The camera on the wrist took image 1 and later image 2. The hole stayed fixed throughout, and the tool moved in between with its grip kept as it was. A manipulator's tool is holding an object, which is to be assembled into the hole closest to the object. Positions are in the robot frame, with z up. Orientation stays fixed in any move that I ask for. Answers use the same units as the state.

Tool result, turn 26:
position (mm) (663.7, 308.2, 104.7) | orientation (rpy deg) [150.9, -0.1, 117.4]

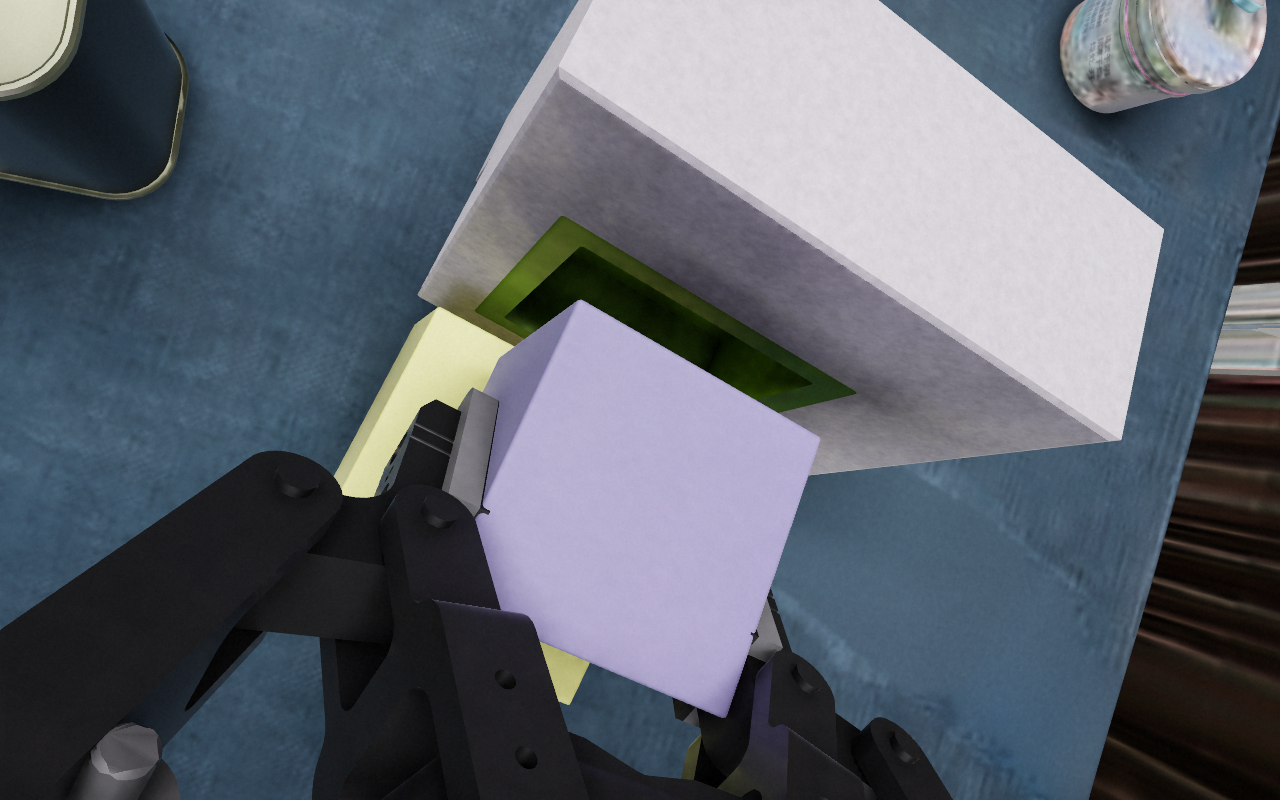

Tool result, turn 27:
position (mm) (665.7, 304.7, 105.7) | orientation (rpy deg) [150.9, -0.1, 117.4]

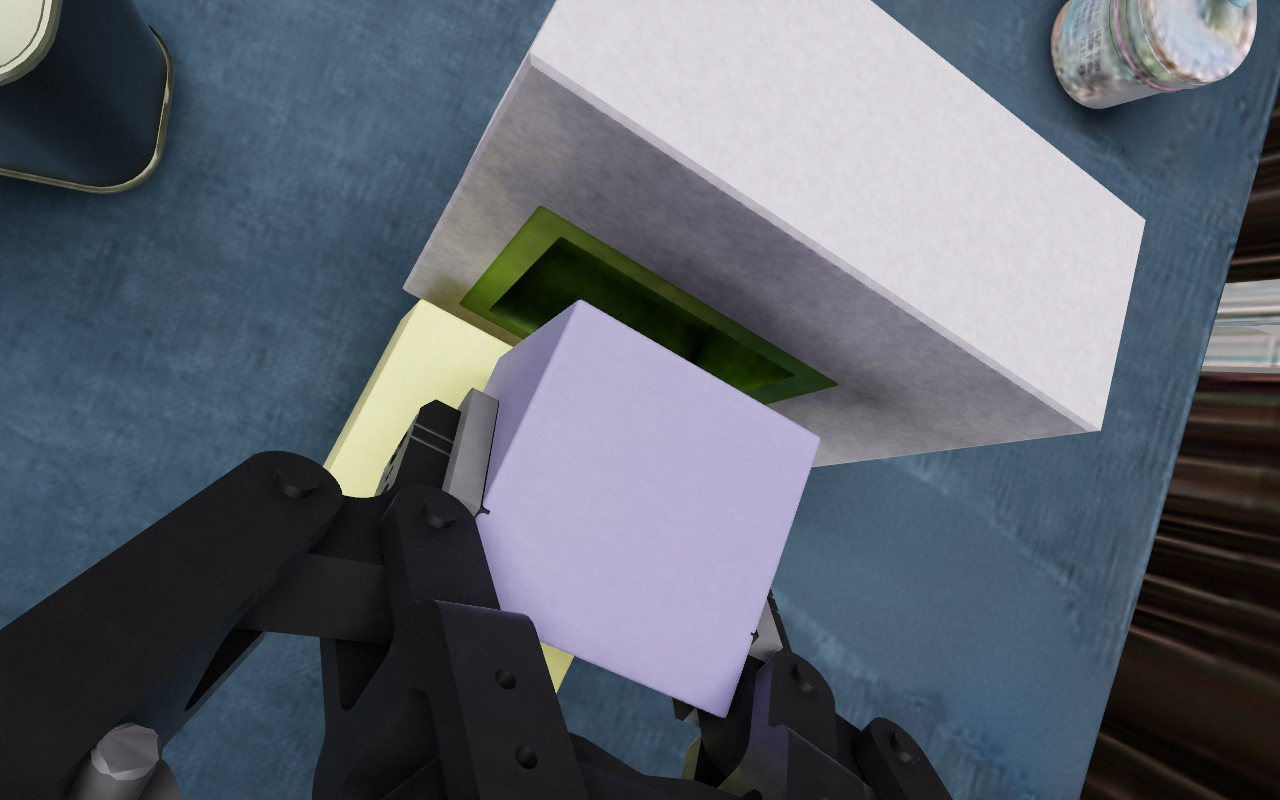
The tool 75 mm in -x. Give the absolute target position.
(590.7, 304.7, 105.7)
